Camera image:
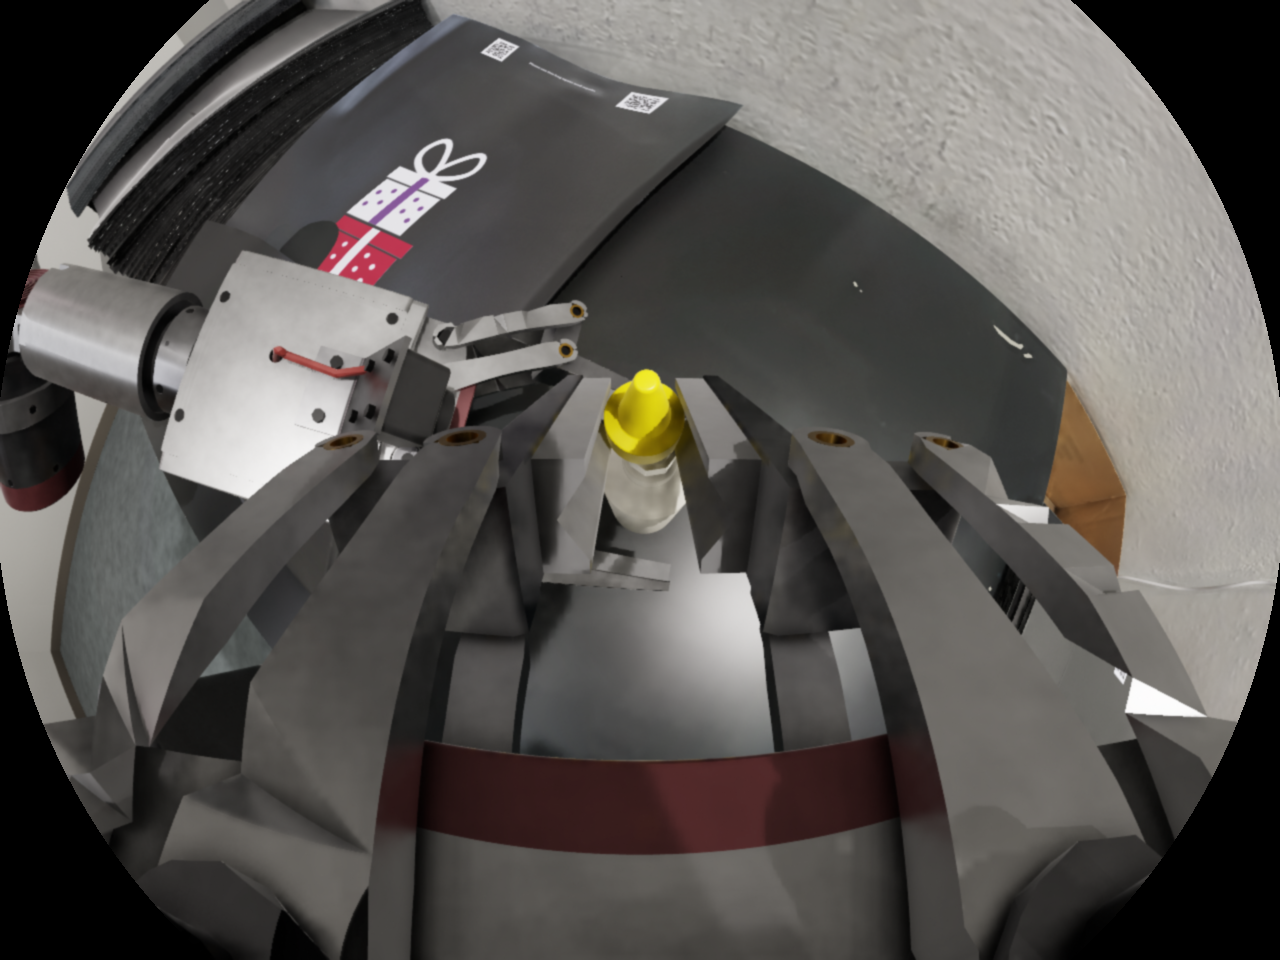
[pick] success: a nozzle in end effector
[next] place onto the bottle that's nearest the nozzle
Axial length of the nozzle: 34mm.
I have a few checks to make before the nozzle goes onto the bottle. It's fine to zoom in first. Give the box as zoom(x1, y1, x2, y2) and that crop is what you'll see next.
zoom(570, 350, 730, 510)
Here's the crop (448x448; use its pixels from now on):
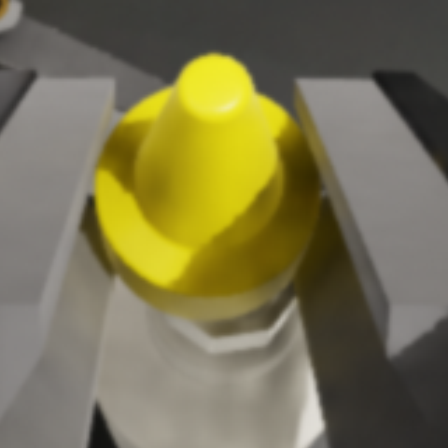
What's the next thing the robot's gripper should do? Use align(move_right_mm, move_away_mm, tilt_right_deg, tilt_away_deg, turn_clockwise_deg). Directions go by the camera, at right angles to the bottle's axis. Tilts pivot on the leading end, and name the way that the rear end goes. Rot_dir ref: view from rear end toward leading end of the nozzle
align(2.9, -1.9, 0, 0, 0)
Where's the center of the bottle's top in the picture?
(230, 265)
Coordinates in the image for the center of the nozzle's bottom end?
(205, 220)
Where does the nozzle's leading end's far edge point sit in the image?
(216, 124)
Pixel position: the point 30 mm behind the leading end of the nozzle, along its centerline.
(213, 105)
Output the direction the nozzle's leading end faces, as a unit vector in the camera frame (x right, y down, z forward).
[-0.01, 0.17, 0.99]
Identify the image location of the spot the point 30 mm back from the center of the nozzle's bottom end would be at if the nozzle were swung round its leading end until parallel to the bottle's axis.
(214, 103)
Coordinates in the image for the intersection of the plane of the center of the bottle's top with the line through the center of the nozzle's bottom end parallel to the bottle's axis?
(203, 244)
